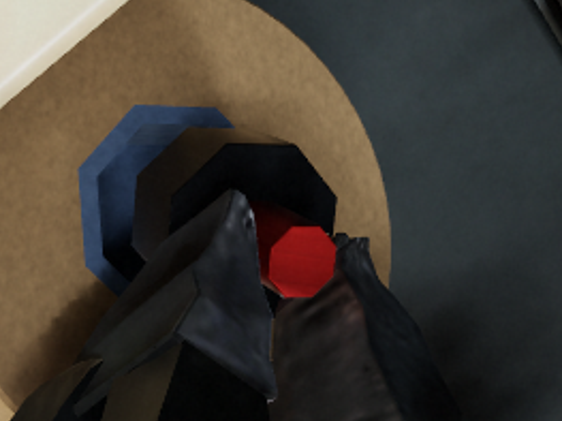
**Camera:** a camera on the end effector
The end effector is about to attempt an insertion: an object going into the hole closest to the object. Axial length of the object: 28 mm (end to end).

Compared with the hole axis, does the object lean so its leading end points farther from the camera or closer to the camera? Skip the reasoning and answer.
farther
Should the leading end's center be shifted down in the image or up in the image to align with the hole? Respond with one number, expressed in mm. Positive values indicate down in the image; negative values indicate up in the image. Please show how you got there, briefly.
Leading end at [212, 210], hole at [186, 215]
Gap along the axis ≈ 7.3 mm
Pushed straight in, it lands at [188, 218]
Its miss has a component of 4.4 px down in the image
Scale that way ≈ 6.69 px/mm
Offset = 4.4 / 6.69 = 0.7 mm
Answer: -0.7
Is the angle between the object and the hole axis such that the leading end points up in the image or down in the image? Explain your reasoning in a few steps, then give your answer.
Leading end at [212, 210]
20 mm back along its center line: [272, 244]
If it were straight, that would be at [287, 183]
The difference has a component of 52.6 px down in the image
At about 7.92 px/mm, that's 52.6 / 7.92 = 6.6 mm
Its back end leans asin(6.6 / 20) = 19° that way, so its leading end points up in the image
Answer: up
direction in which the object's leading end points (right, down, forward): [-0.36, -0.19, 0.92]
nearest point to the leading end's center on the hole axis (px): [209, 206]
